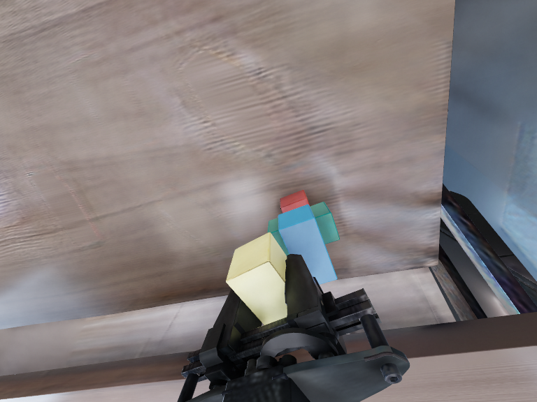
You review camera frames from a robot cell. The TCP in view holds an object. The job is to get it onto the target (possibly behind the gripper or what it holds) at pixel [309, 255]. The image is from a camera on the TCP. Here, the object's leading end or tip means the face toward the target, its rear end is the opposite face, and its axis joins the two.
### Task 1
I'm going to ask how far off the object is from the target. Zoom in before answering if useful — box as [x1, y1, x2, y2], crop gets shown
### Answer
[170, 160, 390, 380]
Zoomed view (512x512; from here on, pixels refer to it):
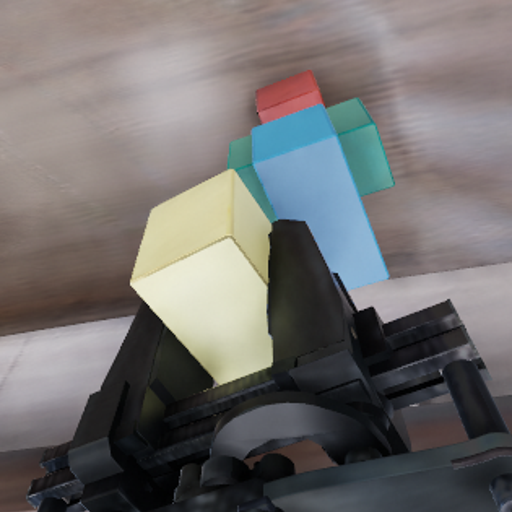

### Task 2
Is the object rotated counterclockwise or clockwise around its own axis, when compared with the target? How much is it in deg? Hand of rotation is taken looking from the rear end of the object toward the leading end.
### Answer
Counterclockwise, 8°

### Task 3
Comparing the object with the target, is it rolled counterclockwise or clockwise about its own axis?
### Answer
Counterclockwise

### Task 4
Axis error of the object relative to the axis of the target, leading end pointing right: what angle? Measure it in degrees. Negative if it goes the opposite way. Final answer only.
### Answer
-1

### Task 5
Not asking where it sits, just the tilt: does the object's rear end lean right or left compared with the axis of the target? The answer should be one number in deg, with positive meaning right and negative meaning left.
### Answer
+1

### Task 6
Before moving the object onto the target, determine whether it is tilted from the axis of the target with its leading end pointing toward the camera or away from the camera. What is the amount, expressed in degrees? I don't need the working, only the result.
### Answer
Toward, 3°

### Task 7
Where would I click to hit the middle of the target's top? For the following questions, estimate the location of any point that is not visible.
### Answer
[324, 223]

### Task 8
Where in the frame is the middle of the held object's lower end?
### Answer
[244, 260]

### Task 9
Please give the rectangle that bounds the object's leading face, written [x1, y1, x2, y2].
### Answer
[149, 165, 329, 339]

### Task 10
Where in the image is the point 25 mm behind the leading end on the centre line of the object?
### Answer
[245, 330]

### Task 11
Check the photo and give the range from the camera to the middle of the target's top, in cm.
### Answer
16.1 cm

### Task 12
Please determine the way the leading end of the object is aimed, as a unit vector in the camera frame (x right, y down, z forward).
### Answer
[0.01, -0.39, 0.92]

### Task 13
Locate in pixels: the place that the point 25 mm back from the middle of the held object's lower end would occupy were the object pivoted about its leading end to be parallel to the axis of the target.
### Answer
[242, 327]

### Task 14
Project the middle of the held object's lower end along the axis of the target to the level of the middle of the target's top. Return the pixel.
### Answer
[244, 227]
